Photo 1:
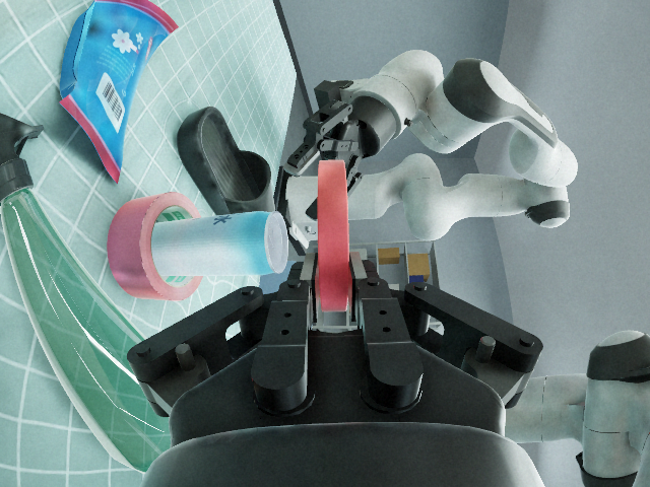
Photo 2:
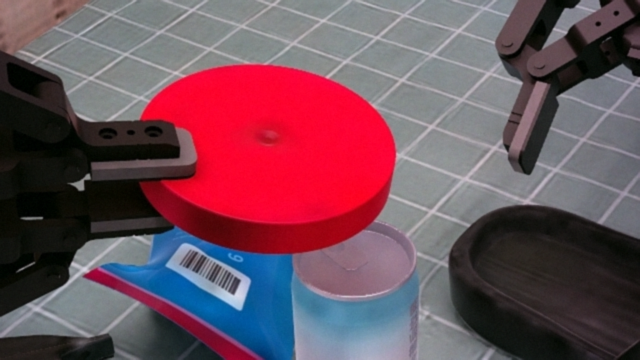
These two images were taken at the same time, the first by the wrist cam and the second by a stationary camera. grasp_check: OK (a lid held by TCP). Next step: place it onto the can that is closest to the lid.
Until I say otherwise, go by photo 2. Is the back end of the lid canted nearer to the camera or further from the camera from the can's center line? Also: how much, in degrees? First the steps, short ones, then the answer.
If it were straight, the lid would be seen about 54° from end-on
It's seen about 51° from end-on
Its back end leans 54 - 51 = 3° nearer to the camera, so its leading end points further from the camera
Final answer: 3° nearer
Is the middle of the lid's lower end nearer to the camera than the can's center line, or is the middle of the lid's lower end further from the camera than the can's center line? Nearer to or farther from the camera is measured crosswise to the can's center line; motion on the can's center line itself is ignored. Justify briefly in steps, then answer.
Photo 2: leading end at [264, 168], can at [354, 255]
Photo 1: leading end at [321, 236], can at [279, 242]
Let g be the gap along the axis, d the offset away from photo 2's camera, and s the offset to the right in photo 2
s ≈ -33.3 mm
In photo 2 it looks 33.9 mm out along the axis: 0.77 g + 0.64 d + 0.03 s = 33.9
In photo 1 it looks -2.4 mm across the axis (down is positive): -1.0 d - 0.09 s = -2.4
Solving: g = 40.8 mm, d = 5.4 mm
Final answer: Further
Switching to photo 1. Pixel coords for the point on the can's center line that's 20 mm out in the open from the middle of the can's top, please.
[303, 240]
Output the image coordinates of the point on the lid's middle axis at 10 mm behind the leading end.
[337, 235]
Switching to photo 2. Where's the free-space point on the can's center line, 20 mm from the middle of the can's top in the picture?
[353, 216]
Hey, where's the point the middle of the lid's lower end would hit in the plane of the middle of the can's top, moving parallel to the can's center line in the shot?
[270, 251]
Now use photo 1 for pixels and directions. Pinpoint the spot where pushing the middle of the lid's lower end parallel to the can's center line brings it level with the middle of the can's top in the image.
[262, 239]
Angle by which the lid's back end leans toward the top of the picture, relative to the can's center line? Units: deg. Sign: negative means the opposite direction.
-2
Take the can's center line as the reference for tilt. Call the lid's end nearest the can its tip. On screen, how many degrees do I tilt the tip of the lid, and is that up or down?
2°, down
